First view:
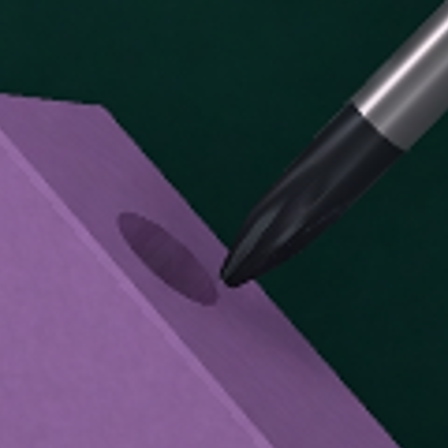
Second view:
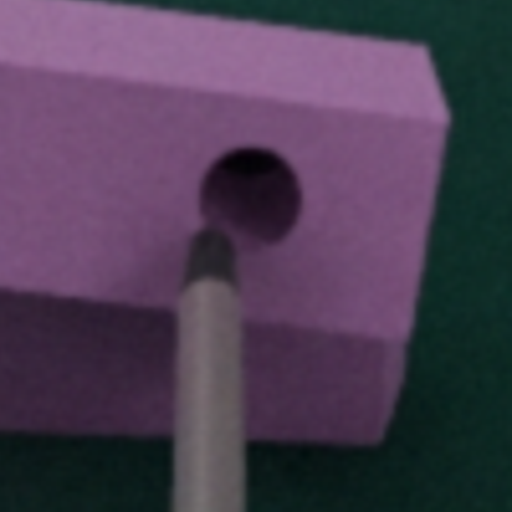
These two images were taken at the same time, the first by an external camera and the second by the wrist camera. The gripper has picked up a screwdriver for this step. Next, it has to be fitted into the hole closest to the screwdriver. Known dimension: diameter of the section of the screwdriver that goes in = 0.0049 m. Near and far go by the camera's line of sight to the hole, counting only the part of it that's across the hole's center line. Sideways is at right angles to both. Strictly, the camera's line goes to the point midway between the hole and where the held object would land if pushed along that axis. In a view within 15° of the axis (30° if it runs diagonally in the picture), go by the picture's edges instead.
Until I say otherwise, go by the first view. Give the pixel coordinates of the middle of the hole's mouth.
(168, 258)
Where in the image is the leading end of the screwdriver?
(225, 282)
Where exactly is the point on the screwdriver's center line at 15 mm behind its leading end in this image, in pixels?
(391, 114)
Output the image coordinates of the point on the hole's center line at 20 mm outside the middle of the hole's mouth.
(375, 29)
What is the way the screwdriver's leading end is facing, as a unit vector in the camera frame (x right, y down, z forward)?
[-0.67, 0.70, 0.24]
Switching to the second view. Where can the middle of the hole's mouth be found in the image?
(250, 199)
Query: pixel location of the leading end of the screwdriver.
(210, 233)
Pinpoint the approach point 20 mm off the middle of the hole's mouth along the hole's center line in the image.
(252, 271)
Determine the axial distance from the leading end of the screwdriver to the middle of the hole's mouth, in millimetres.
1 mm
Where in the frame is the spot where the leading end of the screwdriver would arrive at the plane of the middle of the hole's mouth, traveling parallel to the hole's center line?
(210, 230)
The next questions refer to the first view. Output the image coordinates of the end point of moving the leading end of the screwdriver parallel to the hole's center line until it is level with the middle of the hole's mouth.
(217, 291)
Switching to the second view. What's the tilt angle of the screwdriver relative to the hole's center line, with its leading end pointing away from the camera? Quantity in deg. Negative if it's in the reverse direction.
-7
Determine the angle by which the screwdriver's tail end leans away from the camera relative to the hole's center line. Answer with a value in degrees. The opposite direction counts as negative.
+7
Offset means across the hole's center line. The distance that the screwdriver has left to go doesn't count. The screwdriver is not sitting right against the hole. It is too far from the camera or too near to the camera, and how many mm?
Too far from the camera, by 2 mm.
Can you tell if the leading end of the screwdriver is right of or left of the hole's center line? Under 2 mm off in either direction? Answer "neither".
left
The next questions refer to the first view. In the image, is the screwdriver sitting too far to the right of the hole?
Yes
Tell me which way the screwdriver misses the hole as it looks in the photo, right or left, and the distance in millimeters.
Right, 4 millimeters
